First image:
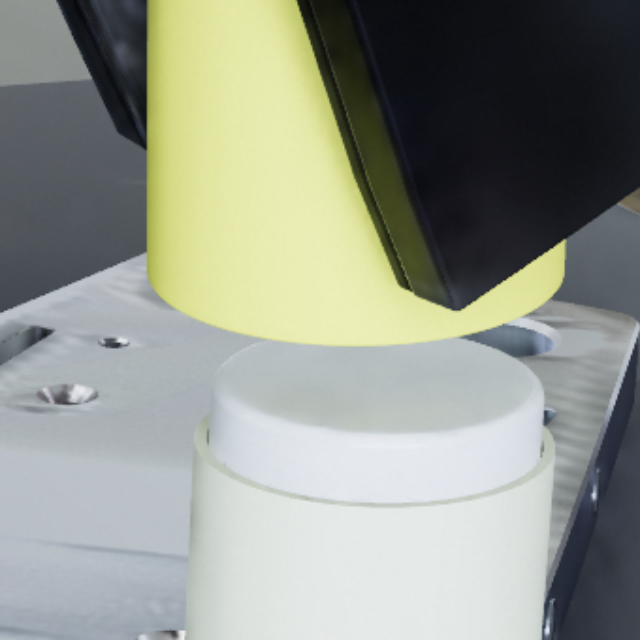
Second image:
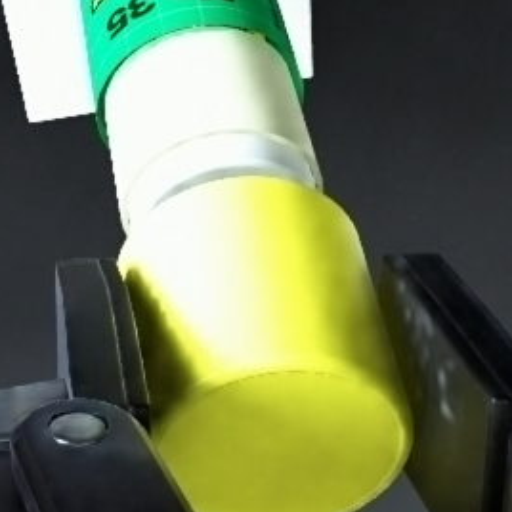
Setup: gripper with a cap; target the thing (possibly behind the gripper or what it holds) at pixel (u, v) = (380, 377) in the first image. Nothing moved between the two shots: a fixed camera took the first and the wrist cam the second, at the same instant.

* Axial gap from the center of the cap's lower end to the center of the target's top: 0.92 cm
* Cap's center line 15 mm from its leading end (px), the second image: [257, 359]
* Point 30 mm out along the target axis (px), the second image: [270, 420]
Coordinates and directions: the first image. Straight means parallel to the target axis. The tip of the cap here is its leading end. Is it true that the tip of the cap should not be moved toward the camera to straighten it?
No
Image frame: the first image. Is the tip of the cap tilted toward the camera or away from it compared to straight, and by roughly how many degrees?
Away from the camera, 3°
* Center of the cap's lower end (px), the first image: [358, 268]
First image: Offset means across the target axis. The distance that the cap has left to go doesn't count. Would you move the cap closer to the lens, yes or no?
No
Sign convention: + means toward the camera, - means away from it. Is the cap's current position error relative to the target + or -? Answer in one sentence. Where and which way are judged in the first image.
The error is +.
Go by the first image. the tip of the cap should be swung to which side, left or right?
left
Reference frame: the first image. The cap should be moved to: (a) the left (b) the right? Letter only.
b
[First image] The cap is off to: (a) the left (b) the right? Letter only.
a
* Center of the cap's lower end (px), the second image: [237, 268]
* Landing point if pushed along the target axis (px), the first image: [351, 386]
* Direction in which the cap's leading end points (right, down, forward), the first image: [-0.07, 0.96, 0.28]
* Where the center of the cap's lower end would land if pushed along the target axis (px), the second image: [225, 215]
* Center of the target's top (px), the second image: [228, 231]
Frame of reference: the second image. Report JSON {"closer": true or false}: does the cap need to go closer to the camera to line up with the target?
{"closer": false}
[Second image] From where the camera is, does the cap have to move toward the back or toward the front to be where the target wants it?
back
